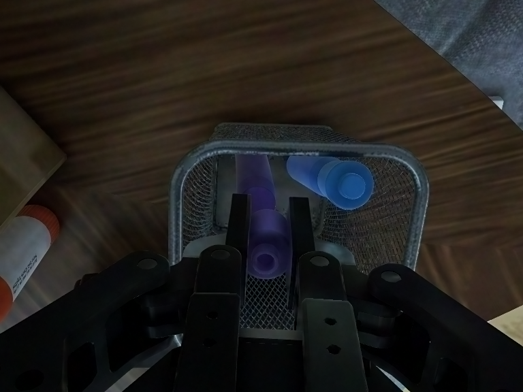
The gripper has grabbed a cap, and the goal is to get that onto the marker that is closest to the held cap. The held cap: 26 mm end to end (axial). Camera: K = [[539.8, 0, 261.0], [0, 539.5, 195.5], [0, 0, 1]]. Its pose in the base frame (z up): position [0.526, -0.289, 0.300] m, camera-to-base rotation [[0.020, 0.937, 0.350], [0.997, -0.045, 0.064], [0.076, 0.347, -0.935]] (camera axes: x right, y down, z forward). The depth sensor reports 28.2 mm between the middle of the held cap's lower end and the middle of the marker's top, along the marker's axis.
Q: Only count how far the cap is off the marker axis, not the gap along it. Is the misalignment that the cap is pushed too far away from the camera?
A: No
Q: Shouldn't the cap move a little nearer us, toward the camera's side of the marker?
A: No
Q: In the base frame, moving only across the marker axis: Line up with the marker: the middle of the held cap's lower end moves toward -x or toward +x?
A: +x
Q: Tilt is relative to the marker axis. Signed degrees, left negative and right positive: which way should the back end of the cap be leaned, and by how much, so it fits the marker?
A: +5.8°
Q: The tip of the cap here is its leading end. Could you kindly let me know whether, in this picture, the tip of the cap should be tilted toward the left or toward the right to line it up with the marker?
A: The tip should be tilted toward the left.
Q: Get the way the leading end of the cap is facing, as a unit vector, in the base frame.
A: [-0.01, 0.10, -0.99]
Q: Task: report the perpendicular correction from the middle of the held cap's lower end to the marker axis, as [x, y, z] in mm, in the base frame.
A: [1.4, -1.7, 0.0]
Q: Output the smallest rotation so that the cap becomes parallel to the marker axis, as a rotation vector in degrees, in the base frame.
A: [-6, -1, 0]
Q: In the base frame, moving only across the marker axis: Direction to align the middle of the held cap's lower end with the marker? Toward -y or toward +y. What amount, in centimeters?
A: -y, 0.2 cm
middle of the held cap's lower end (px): (267,228)
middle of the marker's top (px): (257,204)
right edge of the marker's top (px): (275,200)
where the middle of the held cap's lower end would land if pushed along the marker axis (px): (261,200)
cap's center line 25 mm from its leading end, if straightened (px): (273,259)
